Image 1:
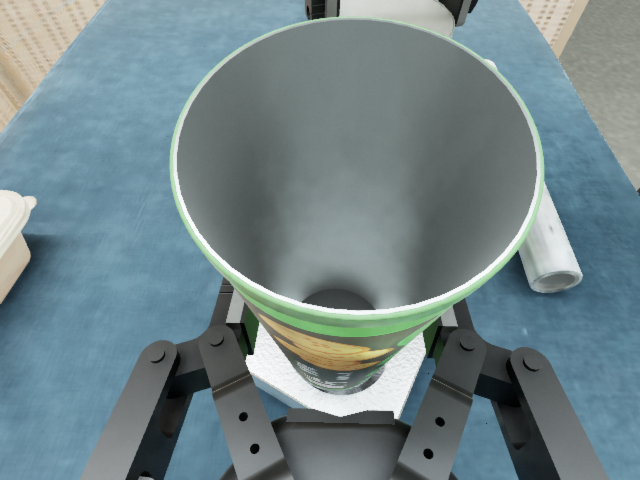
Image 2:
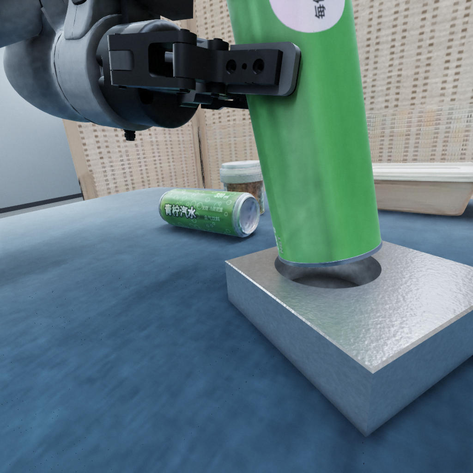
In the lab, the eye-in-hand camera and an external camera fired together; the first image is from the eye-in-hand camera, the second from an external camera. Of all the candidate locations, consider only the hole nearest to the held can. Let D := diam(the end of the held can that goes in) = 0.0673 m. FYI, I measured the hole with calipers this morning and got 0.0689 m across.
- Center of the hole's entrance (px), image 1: [340, 342]
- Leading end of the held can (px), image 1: [335, 337]
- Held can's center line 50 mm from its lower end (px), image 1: [336, 320]
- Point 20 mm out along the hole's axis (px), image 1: [341, 331]
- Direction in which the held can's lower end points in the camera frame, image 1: [0.02, 0.42, 0.91]
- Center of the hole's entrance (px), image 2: [325, 262]
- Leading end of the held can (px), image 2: [327, 248]
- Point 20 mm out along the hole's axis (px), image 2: [325, 235]
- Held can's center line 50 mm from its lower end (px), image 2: [315, 176]
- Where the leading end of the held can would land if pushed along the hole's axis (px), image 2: [326, 261]
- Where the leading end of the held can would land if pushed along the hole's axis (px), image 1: [334, 342]
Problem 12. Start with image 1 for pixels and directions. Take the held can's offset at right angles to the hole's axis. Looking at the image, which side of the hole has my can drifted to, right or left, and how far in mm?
Left, 4 mm
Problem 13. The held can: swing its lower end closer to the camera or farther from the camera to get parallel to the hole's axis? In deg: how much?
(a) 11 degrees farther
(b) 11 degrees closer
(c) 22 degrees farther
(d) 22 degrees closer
b
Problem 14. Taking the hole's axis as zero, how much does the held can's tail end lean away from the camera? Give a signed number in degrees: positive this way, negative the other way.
-11
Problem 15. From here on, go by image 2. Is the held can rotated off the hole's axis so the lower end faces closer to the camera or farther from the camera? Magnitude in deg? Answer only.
Closer, 4 degrees
